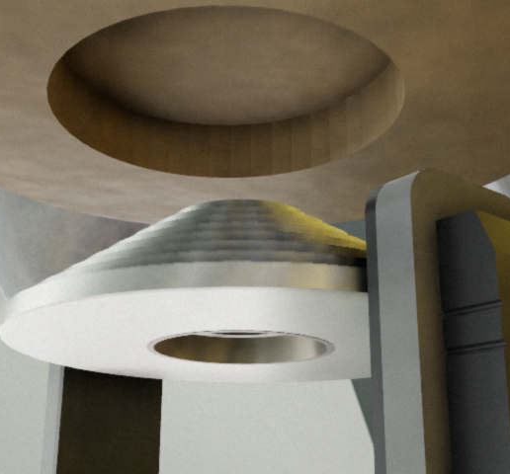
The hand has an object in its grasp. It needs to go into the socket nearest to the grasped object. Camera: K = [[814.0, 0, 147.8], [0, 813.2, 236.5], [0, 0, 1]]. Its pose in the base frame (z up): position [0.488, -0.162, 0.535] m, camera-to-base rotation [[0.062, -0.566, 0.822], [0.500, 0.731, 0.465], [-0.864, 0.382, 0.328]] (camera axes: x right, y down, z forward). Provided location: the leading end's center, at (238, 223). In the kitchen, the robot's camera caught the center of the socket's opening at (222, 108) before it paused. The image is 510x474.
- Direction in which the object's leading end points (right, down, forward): [0.03, -0.95, 0.31]

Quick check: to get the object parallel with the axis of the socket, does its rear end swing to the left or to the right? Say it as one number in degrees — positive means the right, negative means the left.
-1.3
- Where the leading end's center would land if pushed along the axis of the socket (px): (241, 100)
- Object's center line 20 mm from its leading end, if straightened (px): (236, 342)

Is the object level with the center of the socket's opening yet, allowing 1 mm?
No
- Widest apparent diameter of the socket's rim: 357 px
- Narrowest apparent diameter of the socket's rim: 171 px

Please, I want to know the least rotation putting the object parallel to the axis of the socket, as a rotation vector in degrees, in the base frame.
[1, 1, 1]
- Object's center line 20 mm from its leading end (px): (239, 343)

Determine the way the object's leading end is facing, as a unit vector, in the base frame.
[0.80, -0.53, -0.29]

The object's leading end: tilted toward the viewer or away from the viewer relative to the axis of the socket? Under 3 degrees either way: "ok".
ok

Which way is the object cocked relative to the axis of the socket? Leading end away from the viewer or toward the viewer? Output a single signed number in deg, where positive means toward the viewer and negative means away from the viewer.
0.8

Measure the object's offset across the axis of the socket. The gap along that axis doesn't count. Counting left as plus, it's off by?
-3 mm

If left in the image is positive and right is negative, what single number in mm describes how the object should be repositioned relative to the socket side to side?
+3 mm

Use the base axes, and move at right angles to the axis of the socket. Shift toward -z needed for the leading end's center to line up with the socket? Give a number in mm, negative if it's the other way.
-4

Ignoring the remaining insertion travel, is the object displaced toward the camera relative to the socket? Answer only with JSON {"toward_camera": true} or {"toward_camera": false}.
{"toward_camera": true}

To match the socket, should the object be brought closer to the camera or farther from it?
Farther
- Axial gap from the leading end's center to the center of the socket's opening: 23 mm
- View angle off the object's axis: 70.8 degrees
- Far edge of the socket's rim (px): (222, 177)
